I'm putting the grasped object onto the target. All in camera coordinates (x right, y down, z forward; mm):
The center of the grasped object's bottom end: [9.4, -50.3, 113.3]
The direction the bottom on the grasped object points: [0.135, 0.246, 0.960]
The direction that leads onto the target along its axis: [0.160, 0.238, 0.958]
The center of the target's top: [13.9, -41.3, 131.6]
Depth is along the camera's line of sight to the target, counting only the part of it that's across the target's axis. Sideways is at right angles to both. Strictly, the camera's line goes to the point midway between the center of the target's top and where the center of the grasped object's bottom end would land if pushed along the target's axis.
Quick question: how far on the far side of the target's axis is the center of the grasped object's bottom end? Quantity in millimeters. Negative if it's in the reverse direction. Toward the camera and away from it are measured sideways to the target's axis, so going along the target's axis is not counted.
4
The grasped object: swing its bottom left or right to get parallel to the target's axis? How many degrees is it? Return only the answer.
Right, 1.5°
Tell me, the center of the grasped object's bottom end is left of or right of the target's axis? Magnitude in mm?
Left, 1 mm
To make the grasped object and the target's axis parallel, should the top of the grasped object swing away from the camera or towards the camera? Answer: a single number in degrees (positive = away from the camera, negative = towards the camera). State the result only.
-0.3
